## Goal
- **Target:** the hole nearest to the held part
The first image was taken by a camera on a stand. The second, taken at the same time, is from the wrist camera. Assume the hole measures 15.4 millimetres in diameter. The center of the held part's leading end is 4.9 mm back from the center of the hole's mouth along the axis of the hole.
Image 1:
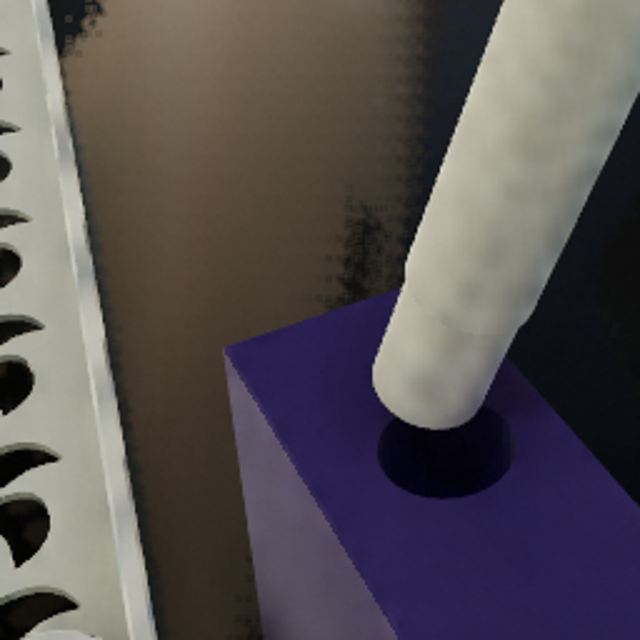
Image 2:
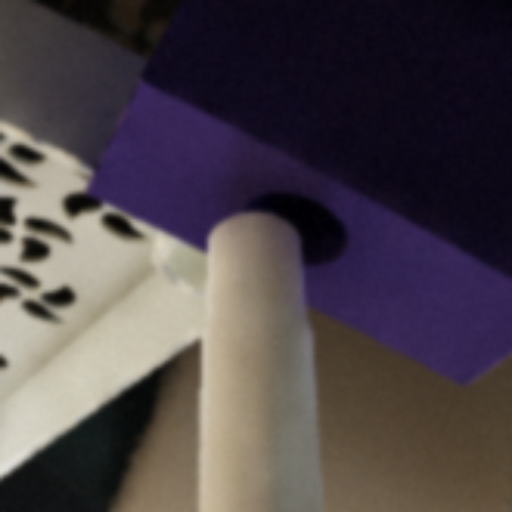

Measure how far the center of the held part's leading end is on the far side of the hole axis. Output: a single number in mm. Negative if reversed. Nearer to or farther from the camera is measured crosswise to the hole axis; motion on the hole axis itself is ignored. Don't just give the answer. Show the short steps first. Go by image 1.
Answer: Image 1: leading end at (425,388), hole at (446,446)
Image 2: leading end at (254,239), hole at (295,229)
Let g be the gap along the axis, d the offset away from image 1's camera, and s the offset to the right in image 1
s ≈ -2.2 mm
In image 1 it looks 6.5 mm out along the axis: 0.72 g + 0.7 d + 0.01 s = 6.5
In image 2 it looks 3.3 mm out along the axis: 0.79 g - 0.38 d - 0.48 s = 3.3
Solving: g = 4.9 mm, d = 4.3 mm
=> 4.3

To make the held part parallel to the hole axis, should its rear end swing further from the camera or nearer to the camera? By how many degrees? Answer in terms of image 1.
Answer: further, 9 degrees

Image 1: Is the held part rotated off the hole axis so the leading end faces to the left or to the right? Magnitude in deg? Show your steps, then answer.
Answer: Leading end at (425,388)
30 mm back along its center line: (508,195)
If it were straight, that would be at (418,161)
The difference has a component of 88.5 px to the right
At about 10.1 px/mm, that's 88.5 / 10.1 = 8.8 mm
Its rear end leans asin(8.8 / 30) = 17° that way, so its leading end points to the left
=> left, 17 degrees

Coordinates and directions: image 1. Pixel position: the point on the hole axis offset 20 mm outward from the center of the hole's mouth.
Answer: (443,305)

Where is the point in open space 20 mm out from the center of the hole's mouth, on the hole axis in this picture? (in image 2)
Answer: (252,341)

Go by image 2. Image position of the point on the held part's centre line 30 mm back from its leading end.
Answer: (259,417)

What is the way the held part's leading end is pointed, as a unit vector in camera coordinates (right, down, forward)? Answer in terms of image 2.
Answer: [-0.02, -0.86, 0.52]

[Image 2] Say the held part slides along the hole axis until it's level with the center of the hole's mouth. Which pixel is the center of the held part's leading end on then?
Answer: (264,214)

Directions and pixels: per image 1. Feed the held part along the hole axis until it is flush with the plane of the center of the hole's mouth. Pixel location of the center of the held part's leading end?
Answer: (426,420)
